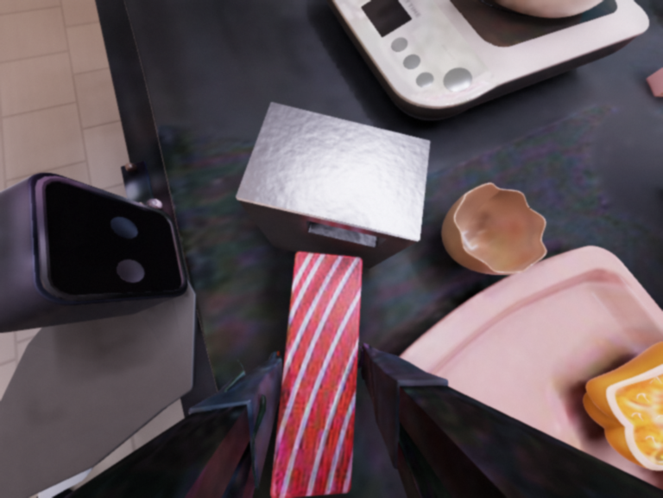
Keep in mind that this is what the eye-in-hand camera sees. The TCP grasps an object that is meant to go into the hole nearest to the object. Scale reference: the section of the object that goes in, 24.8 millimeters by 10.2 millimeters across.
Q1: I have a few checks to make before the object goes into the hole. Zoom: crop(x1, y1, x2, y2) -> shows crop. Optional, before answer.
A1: crop(130, 108, 520, 498)
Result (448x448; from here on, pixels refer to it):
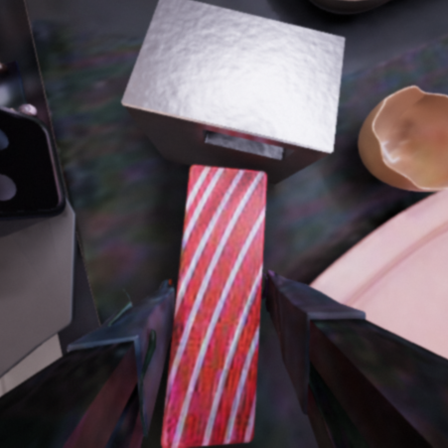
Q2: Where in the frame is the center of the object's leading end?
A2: (227, 169)
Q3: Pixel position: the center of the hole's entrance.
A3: (246, 146)
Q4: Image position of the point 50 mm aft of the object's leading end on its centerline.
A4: (214, 333)
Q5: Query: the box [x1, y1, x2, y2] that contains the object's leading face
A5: [190, 163, 267, 174]
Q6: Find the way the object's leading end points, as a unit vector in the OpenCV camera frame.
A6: [0.08, -0.98, 0.16]
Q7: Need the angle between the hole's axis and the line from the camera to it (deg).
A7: 70.8 degrees
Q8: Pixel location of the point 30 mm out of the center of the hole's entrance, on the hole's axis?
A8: (223, 254)
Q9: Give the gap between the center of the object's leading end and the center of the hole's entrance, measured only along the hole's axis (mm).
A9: 5.2 mm
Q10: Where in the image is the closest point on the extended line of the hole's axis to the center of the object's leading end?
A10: (242, 163)
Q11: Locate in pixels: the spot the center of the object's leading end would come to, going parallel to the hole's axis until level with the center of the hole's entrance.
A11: (230, 155)
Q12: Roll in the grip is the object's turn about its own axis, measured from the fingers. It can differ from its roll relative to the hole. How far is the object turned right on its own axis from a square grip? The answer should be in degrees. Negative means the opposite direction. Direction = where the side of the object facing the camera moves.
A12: 6.4
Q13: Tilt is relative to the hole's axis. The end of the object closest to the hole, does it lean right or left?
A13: It leans left.
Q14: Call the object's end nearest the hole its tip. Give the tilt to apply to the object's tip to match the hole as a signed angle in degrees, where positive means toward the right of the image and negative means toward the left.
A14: +7.9°
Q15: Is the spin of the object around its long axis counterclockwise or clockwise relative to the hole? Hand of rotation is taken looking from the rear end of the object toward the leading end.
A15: Clockwise
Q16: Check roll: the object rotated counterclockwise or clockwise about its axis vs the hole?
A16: Clockwise
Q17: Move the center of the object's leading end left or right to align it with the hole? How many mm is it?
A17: Right, 4.1 mm
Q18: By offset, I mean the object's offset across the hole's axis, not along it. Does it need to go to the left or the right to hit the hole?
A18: right
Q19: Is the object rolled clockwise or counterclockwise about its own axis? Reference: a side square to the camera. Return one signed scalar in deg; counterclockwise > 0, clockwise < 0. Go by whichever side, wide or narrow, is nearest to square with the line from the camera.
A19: -7.8
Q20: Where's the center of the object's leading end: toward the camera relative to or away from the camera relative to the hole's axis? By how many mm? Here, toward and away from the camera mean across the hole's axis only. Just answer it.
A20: Away, 12.5 mm
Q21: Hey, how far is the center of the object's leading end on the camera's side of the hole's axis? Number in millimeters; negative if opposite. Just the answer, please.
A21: -12.5
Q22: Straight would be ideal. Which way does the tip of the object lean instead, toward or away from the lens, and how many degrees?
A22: Toward the lens, 5.2°
